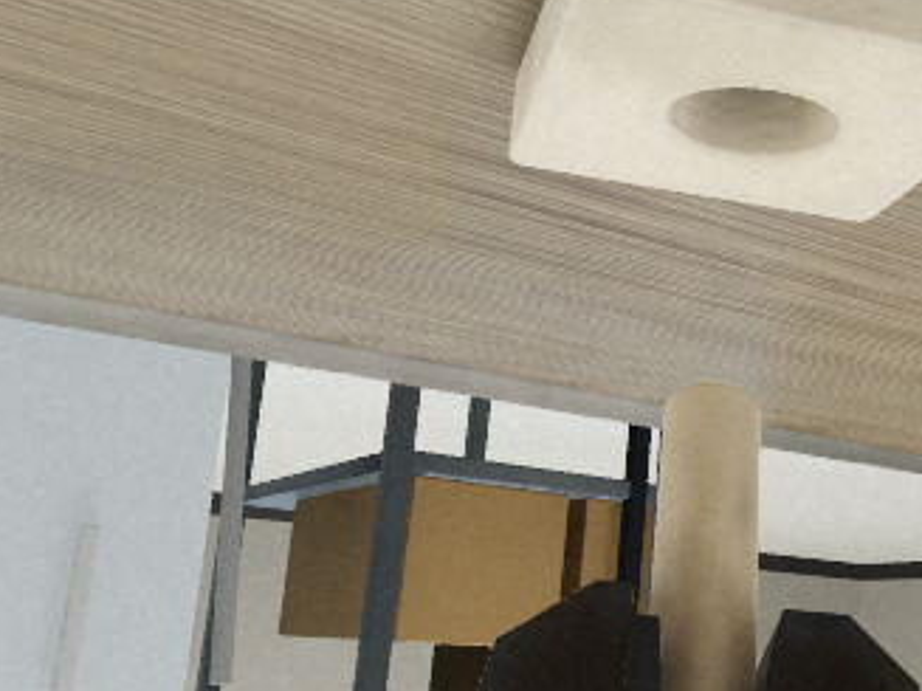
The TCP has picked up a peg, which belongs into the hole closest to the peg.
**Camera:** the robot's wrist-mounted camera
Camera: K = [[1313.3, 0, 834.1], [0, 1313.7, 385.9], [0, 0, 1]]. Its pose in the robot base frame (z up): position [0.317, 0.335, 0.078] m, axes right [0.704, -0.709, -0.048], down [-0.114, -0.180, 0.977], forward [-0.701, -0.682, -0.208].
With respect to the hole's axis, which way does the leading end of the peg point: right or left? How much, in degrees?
Left, 1.2 degrees

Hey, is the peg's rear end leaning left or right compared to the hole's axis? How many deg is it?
Right, 1.2 degrees

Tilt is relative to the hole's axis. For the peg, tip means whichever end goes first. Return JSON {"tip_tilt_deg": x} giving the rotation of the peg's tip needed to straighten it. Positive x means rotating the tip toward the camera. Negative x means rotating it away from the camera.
{"tip_tilt_deg": 25.3}

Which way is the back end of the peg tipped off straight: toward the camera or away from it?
The back end is tipped toward the camera.

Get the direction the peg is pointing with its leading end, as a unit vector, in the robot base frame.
[-0.34, -0.25, -0.90]

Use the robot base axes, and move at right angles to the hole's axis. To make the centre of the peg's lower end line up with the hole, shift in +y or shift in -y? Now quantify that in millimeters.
-y, 4.3 mm

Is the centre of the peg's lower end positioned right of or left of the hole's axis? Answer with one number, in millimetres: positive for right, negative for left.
-2.1

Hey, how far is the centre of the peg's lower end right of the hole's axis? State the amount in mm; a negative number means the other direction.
-2.1

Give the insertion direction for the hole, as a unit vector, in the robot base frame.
[0.00, 0.00, -1.00]

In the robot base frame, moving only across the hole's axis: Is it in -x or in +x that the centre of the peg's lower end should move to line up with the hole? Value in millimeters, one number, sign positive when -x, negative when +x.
1.9

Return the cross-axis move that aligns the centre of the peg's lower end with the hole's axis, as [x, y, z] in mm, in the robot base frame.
[-1.9, -4.3, 0.0]

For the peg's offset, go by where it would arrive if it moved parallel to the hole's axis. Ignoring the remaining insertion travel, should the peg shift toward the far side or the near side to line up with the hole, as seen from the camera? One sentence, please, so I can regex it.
It should shift toward the far side.

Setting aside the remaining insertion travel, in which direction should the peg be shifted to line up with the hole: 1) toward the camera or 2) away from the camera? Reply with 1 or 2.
2

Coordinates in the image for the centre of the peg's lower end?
(712, 407)

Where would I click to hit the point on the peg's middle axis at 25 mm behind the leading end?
(701, 654)

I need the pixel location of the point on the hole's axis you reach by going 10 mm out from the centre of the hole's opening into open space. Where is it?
(747, 221)

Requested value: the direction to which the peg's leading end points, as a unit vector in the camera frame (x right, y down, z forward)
[-0.02, -0.80, 0.60]

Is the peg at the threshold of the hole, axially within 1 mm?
No

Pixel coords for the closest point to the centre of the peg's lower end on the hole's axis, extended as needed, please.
(734, 417)

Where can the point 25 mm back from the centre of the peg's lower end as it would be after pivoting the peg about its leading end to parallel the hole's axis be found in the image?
(693, 682)

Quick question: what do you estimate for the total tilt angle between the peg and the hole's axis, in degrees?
25.4 degrees

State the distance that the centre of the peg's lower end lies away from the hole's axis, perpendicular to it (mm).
4.7 mm
